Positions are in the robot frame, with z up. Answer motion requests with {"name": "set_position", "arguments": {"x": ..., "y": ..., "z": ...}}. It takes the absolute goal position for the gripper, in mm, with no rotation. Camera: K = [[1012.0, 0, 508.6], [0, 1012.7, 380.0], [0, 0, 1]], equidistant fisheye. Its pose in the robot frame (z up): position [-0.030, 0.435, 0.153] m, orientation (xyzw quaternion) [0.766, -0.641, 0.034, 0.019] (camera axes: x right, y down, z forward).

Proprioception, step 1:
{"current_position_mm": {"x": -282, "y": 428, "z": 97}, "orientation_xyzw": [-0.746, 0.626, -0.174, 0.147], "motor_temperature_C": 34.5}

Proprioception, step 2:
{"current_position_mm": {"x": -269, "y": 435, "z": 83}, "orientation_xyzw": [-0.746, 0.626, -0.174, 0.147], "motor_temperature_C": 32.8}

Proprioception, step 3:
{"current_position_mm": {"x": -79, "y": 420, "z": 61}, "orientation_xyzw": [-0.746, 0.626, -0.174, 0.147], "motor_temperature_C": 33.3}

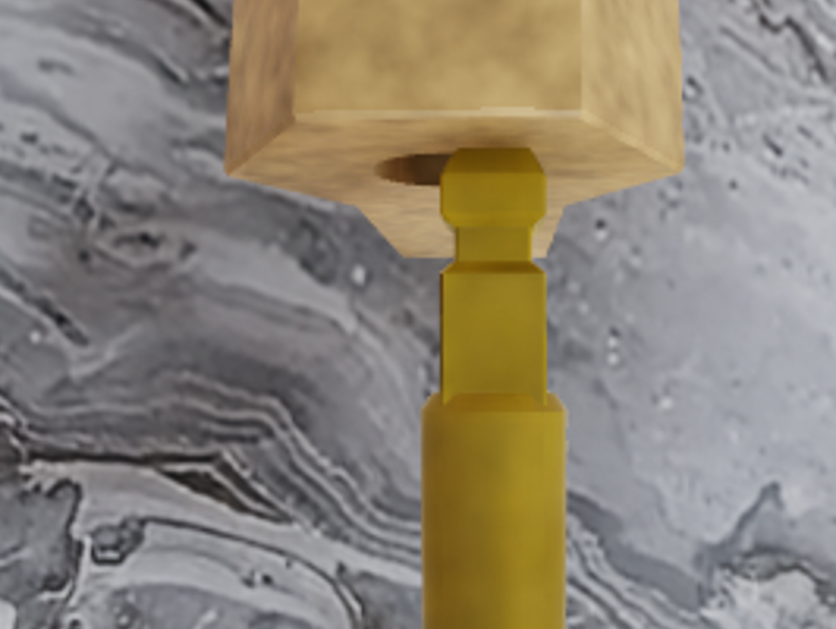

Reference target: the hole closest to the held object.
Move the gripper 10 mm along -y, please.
{"name": "set_position", "arguments": {"x": -79, "y": 410, "z": 61}}
